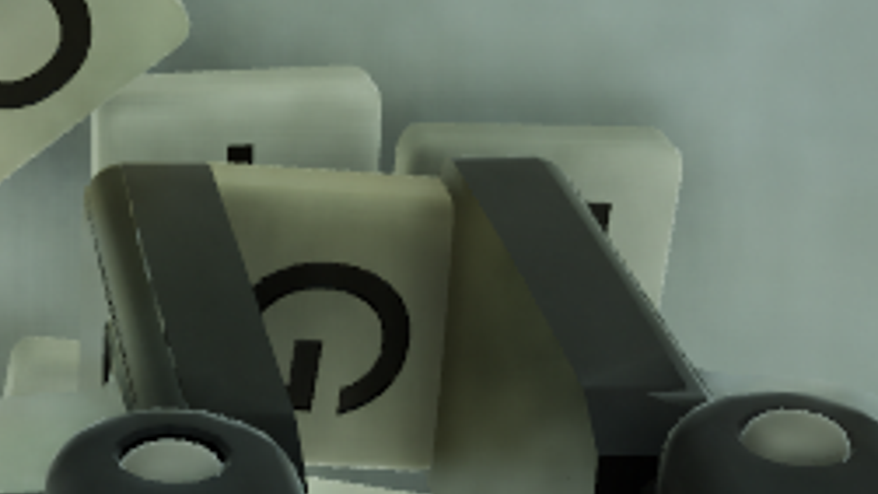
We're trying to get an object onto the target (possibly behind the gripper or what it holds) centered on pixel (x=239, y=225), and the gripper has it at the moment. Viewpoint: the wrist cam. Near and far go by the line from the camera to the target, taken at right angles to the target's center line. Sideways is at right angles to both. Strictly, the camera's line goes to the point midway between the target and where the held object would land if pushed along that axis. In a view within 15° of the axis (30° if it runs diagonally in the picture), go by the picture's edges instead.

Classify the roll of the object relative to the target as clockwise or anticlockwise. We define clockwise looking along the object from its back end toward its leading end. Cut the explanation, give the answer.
clockwise

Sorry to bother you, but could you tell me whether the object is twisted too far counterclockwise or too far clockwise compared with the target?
Clockwise

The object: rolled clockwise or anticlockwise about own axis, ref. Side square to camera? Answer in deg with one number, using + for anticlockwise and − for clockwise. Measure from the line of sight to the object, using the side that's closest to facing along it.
-28

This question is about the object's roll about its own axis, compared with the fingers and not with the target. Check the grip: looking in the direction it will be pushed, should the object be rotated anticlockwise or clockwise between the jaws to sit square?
It should be rotated anticlockwise between the jaws.

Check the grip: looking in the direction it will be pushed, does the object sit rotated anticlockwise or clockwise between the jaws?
It sits rotated clockwise between the jaws.

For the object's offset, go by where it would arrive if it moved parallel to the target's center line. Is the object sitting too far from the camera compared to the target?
Yes
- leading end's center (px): x=307, y=303
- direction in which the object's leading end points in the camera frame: [-0.07, -0.44, 0.90]
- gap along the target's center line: 1.05 cm
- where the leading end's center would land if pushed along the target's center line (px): x=277, y=236
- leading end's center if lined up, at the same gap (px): x=267, y=292
